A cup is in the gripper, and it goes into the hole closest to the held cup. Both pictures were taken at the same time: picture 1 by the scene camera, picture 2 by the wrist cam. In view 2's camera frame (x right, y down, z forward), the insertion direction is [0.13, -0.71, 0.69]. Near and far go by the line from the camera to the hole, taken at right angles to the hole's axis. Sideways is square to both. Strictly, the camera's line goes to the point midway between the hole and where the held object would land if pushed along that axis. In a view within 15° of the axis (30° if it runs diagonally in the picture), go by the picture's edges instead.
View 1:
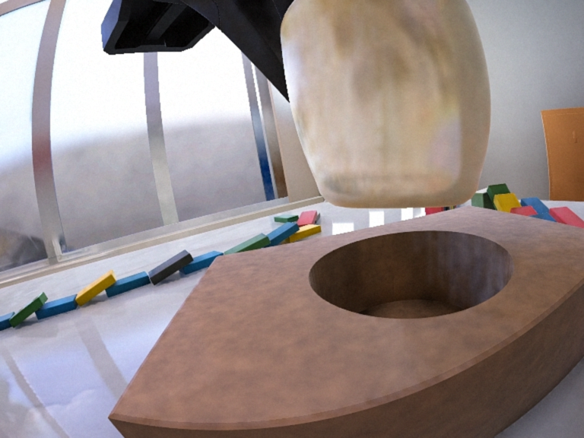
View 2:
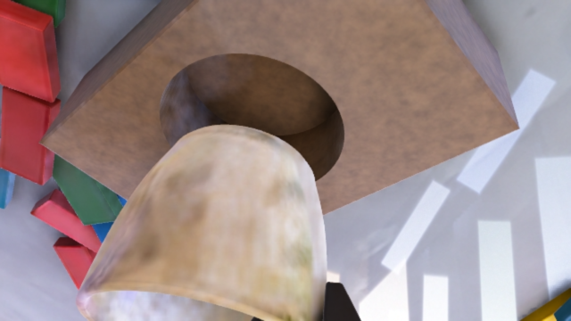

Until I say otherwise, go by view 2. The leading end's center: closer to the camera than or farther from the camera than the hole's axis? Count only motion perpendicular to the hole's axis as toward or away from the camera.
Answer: Closer

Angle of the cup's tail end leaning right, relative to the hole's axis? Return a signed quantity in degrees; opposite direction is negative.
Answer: -1

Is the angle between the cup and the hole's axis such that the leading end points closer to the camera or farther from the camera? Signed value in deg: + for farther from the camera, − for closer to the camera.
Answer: -9

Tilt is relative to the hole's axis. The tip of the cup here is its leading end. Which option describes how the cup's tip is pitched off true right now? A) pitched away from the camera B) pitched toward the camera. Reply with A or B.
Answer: B
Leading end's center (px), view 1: (399, 205)
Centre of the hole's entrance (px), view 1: (410, 259)
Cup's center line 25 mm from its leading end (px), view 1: (392, 111)
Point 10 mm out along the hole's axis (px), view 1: (408, 224)
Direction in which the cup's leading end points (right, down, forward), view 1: [0.04, 1.00, 0.08]
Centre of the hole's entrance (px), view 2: (251, 132)
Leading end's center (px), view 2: (246, 162)
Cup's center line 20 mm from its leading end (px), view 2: (229, 223)
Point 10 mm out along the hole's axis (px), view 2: (245, 155)
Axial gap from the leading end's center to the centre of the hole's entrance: 16 mm
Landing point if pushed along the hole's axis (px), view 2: (255, 126)
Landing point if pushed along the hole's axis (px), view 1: (403, 262)

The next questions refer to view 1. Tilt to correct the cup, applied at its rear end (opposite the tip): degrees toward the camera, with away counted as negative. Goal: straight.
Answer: 8°
